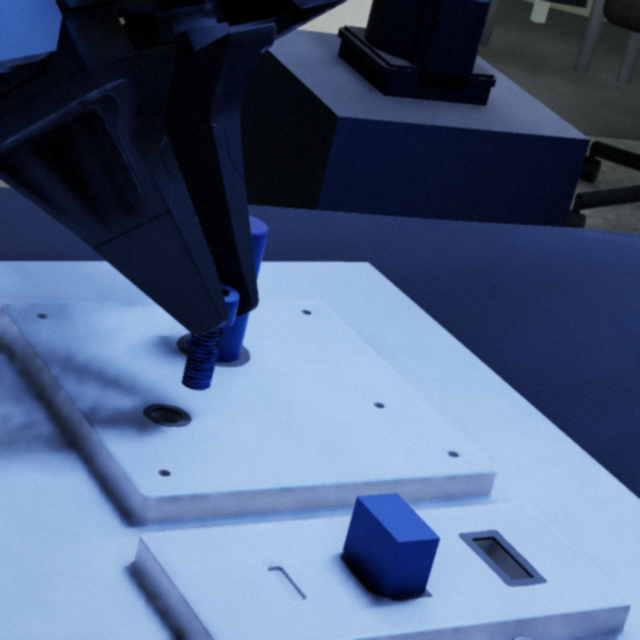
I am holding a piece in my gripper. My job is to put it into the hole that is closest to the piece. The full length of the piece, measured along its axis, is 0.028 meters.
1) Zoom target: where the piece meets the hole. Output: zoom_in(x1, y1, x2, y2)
zoom_in(100, 310, 240, 450)
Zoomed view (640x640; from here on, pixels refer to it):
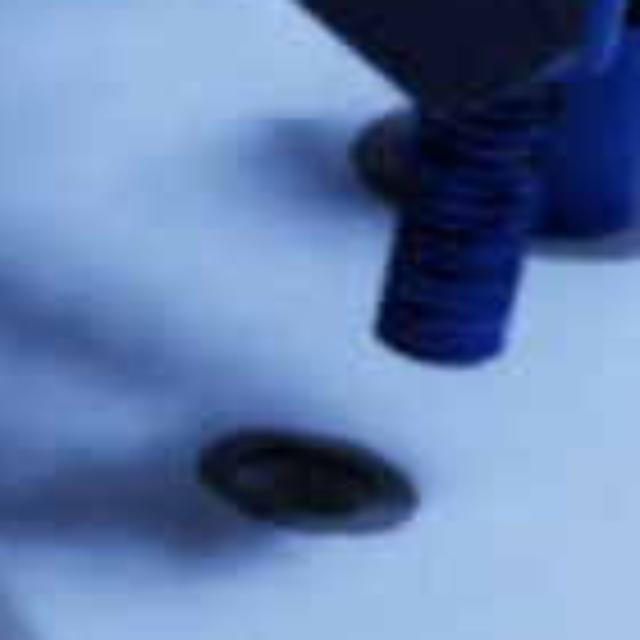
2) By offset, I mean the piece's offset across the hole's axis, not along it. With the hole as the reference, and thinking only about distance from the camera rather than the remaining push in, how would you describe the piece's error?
Further from the camera than the target
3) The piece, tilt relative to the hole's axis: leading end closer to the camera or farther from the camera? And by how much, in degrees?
0°
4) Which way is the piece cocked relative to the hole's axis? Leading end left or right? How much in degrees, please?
1° left
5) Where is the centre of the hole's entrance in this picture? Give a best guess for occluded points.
[308, 481]
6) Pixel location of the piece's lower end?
[437, 339]
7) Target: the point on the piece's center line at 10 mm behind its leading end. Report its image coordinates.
[471, 191]
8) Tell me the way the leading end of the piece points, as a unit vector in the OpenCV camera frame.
[-0.23, 0.89, 0.39]
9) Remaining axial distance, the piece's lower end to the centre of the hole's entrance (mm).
8.6 mm
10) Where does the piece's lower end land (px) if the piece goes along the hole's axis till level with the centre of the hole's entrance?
[410, 465]
